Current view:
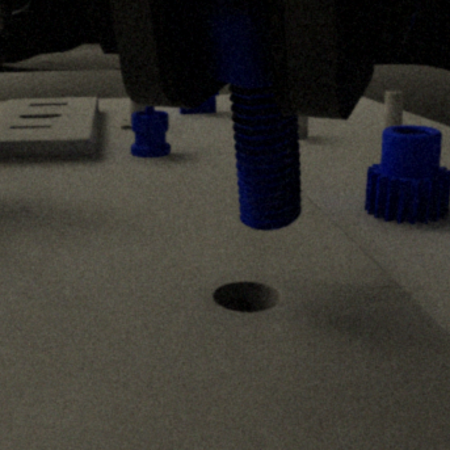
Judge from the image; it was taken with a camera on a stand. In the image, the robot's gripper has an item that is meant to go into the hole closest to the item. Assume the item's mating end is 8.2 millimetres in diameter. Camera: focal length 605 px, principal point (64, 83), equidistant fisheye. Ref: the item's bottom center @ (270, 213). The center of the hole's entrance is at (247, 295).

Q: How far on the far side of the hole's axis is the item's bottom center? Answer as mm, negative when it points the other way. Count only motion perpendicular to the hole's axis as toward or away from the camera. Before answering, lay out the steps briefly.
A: Bottom at (270, 213), hole at (247, 295)
Gap along the axis ≈ 10.8 mm
Pushed straight in, it lands at (266, 288)
Its miss has a component of 7.9 px away from the camera
Scale that way ≈ 3.19 px/mm
Offset = 7.9 / 3.19 = 2.5 mm
So: 2.5
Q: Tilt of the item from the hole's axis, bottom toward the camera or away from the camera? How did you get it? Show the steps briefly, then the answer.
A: If it were straight, the item would be seen about 71° from end-on
It's seen about 58° from end-on
Its upper end leans 71 - 58 = 13° toward the camera, so its bottom points away from the camera
So: away
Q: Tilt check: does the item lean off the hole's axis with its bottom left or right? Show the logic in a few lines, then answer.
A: Bottom at (270, 213)
20 mm back along its center line: (260, 69)
If it were straight, that would be at (273, 60)
The difference has a component of 12.7 px left
At about 8.08 px/mm, that's 12.7 / 8.08 = 1.6 mm
Its upper end leans asin(1.6 / 20) = 5° that way, so its bottom points right
So: right
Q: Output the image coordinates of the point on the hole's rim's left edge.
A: (213, 294)
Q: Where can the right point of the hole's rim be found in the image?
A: (280, 296)
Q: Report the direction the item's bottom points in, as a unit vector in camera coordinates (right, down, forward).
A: [0.19, 0.93, 0.30]
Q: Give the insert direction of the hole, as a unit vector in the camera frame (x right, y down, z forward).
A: [0.04, 0.99, 0.11]
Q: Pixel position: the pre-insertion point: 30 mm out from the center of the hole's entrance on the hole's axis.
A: (253, 69)
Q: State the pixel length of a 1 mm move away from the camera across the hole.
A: 3.3
